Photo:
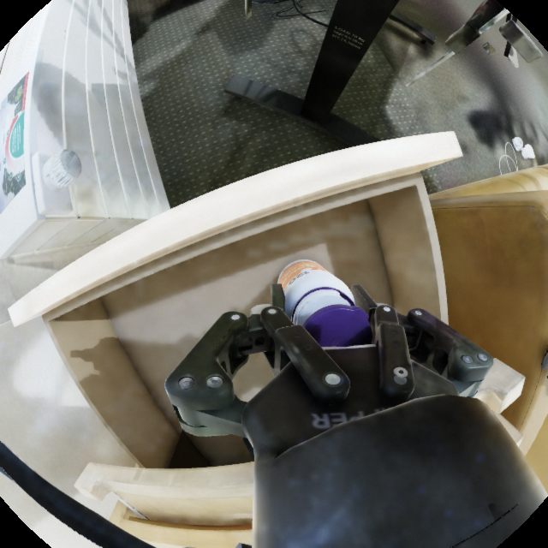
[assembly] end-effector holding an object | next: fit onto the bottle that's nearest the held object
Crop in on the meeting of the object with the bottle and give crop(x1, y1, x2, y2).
crop(240, 280, 370, 410)
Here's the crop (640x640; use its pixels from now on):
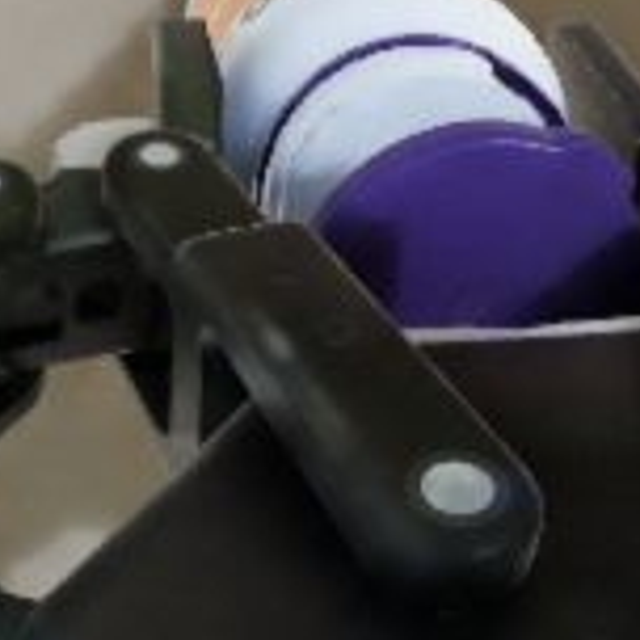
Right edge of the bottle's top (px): (568, 210)
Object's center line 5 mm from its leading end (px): (484, 313)
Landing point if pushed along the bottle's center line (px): (427, 221)
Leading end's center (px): (470, 292)
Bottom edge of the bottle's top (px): (417, 349)
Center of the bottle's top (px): (428, 217)
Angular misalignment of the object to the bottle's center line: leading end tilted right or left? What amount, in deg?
Left, 1°
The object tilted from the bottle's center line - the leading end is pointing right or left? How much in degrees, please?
Left, 1°
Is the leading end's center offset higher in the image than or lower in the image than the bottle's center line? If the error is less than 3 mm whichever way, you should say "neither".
neither
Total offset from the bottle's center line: 0.5 mm
